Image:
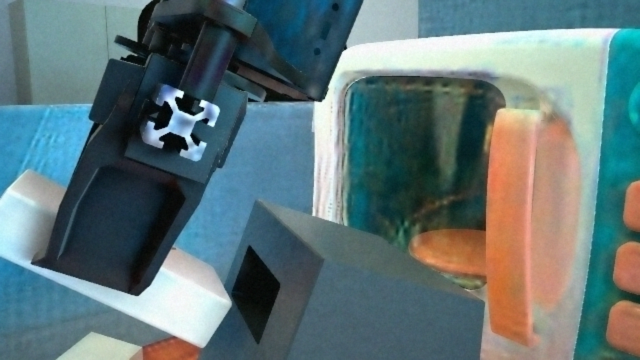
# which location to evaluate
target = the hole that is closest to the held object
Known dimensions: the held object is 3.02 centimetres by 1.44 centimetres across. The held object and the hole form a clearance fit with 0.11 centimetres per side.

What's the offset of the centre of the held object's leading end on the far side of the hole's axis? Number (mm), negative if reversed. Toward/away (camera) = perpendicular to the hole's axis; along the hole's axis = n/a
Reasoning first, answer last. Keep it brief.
Leading end at x=210, y=304, hole at x=253, y=289
Gap along the axis ≈ 6.7 mm
Pushed straight in, it lands at x=231, y=309
Its miss has a component of 16.4 px further from the camera
Scale that way ≈ 1.2 px/mm
Offset = 16.4 / 1.2 = 13.7 mm
Final answer: 13.7

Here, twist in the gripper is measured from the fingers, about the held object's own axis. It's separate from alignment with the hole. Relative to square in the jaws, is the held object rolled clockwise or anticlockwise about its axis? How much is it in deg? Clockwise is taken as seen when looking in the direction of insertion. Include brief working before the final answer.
Across its leading end, its midline runs from x=196, y=326 to x=223, y=283
Square in the fingers, that would run from x=196, y=325 to x=223, y=284
So it's rolled about 1° anticlockwise
Final answer: anticlockwise, 1 degree

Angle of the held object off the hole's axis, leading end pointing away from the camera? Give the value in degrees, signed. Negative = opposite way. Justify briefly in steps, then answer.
If it were straight, the held object would be seen about 73° from end-on
It's seen about 70° from end-on
Its tail end leans 73 - 70 = 3° nearer to the camera, so its leading end points further from the camera
Final answer: 3

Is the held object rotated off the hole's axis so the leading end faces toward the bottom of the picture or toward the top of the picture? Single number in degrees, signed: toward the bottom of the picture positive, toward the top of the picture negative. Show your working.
Leading end at x=210, y=304
50 mm back along its center line: x=42, y=221
If it were straight, that would be at x=19, y=266
The difference has a component of 48.9 px toward the top of the picture
At about 4.14 px/mm, that's 48.9 / 4.14 = 11.8 mm
Its tail end leans asin(11.8 / 50) = 14° that way, so its leading end points toward the bottom of the picture
Final answer: 14

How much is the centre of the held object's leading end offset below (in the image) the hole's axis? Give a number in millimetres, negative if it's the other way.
6.5

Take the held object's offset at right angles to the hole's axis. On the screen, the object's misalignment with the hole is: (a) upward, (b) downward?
(b) downward

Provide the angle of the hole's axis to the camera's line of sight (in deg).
69 degrees

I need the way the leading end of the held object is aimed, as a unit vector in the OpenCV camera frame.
[0.76, 0.52, 0.40]

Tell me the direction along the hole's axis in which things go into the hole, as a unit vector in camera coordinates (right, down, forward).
[0.86, 0.29, 0.42]
